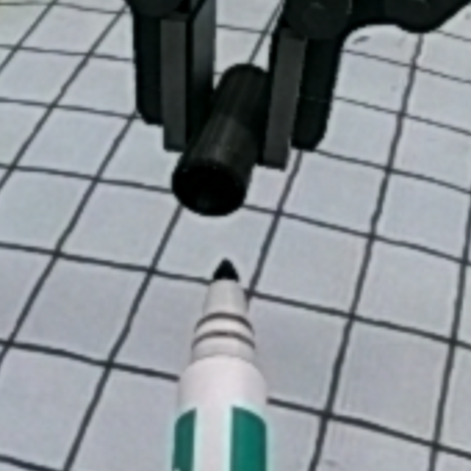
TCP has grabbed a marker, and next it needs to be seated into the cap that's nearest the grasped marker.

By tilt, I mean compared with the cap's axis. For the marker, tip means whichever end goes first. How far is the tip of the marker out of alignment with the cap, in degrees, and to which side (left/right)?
11 degrees, left
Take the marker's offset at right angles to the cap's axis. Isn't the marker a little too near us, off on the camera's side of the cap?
No
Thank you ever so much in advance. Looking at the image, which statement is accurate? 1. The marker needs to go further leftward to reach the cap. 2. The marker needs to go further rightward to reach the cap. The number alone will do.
1
